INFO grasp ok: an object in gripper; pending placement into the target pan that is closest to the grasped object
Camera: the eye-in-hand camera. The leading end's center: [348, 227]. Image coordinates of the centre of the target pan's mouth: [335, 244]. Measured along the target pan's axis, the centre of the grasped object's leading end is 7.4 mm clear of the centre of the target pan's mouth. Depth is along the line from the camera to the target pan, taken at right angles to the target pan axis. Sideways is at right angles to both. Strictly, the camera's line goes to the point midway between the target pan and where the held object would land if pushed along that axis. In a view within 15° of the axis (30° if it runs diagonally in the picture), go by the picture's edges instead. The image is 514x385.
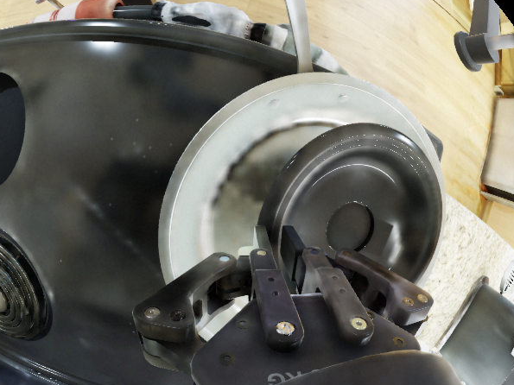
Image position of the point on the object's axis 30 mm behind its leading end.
[366, 240]
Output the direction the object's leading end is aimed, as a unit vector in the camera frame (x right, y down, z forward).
[-0.02, -0.37, 0.93]
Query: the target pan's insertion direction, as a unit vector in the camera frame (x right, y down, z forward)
[-0.01, -0.35, 0.94]
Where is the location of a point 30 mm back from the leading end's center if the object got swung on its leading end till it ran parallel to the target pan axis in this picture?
[366, 239]
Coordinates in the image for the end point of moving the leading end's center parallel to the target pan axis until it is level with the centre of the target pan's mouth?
[344, 225]
